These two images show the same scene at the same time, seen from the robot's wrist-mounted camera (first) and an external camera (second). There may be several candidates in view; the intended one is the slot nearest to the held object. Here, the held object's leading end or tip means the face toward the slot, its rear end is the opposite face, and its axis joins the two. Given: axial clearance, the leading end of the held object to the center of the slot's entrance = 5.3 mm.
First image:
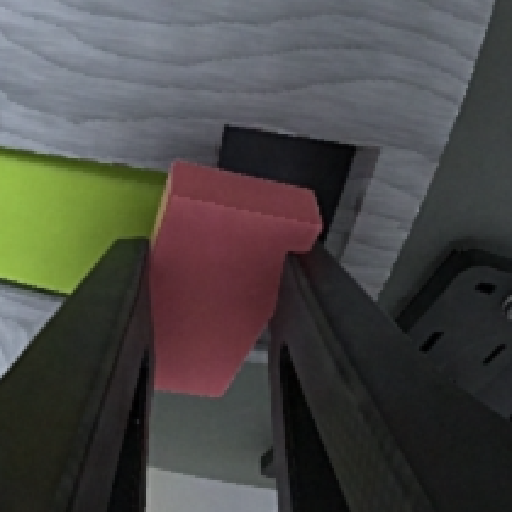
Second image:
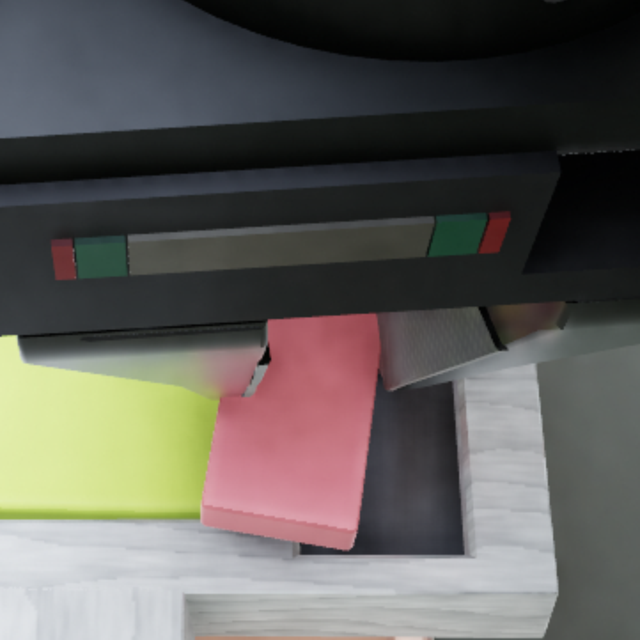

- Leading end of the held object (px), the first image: x=201, y=283
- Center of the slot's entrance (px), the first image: x=268, y=261
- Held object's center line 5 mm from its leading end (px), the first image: x=201, y=308
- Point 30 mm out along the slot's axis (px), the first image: x=273, y=429
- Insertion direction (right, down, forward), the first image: [0.07, -0.52, 0.85]
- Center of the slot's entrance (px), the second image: x=377, y=391
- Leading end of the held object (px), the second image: x=299, y=385
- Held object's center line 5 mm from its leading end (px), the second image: x=301, y=368
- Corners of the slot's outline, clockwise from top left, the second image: x=292, y=247, x=451, y=243, x=473, y=555, x=295, y=555
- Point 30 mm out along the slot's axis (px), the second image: x=381, y=274
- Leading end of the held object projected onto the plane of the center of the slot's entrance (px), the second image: x=300, y=403
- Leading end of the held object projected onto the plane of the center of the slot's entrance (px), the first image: x=204, y=260

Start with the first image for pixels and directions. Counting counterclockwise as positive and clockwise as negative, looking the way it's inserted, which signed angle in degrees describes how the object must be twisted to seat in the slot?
8°

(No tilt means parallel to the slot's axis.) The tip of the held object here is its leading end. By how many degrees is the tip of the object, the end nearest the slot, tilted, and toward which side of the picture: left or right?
5° to the left

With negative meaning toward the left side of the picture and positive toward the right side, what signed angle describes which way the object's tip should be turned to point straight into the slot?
+5°

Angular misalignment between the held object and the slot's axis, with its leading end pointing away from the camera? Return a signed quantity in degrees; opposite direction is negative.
-3

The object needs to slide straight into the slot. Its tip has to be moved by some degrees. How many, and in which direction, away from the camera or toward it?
3 degrees, away from the camera.

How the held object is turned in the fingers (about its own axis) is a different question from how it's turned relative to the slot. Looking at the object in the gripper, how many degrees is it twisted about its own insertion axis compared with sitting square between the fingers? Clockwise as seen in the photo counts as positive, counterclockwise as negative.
14°

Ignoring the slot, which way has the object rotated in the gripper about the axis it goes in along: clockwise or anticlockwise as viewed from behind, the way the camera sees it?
clockwise

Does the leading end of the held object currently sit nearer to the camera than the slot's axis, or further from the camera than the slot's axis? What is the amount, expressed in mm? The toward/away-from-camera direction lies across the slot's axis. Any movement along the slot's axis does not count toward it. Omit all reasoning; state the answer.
0.1 mm further
